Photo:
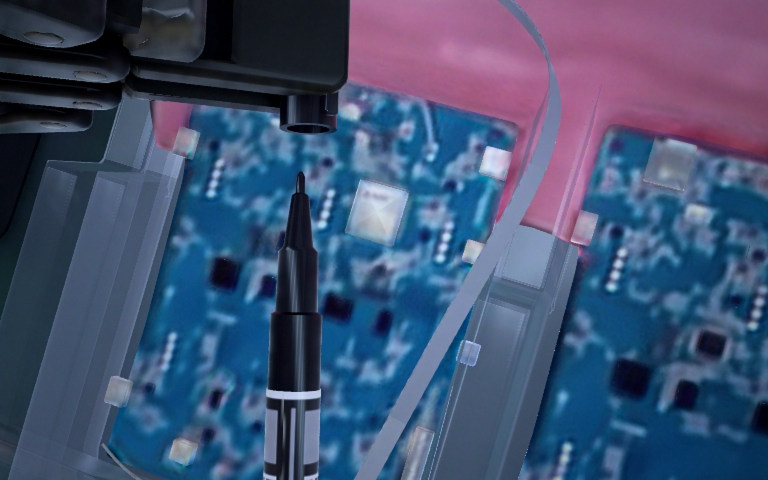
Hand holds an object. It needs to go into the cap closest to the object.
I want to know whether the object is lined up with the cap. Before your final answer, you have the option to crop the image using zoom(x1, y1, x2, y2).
zoom(150, 60, 460, 370)
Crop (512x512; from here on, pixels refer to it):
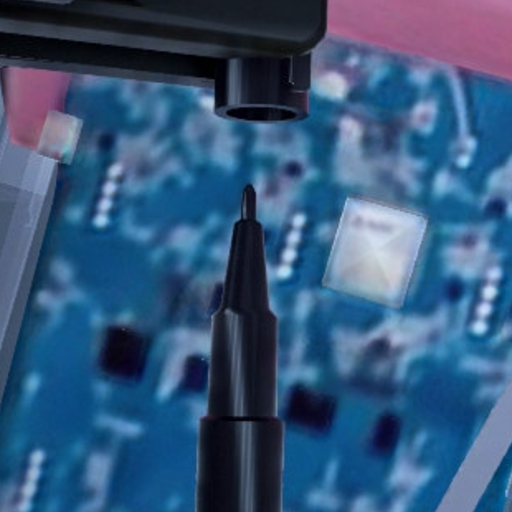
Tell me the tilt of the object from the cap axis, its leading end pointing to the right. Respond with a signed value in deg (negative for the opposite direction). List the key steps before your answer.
Leading end at [249, 184]
30 mm back along its center line: [240, 451]
If it were straight, that would be at [238, 451]
The difference has a component of 1.9 px to the right
At about 9.05 px/mm, that's 1.9 / 9.05 = 0.2 mm
Its rear end leans asin(0.2 / 30) = 0° that way
=> 0
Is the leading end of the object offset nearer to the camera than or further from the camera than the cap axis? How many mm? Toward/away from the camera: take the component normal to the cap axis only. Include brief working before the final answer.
Leading end at [249, 184], cap at [261, 113]
Gap along the axis ≈ 8.8 mm
Pushed straight in, it lands at [252, 107]
Its miss has a component of 5.7 px nearer to the camera
Scale that way ≈ 1.85 px/mm
Offset = 5.7 / 1.85 = 3.1 mm
=> 3.1 mm nearer
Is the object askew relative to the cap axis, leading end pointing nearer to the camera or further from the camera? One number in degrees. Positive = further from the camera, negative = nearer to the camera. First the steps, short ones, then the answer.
If it were straight, the object would be seen about 81° from end-on
It's seen about 81° from end-on
Its rear end leans 81 - 81 = 0°
=> 0
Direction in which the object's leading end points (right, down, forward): [0.03, -1.00, 0.07]
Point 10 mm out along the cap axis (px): [257, 199]
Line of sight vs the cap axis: 78 deg
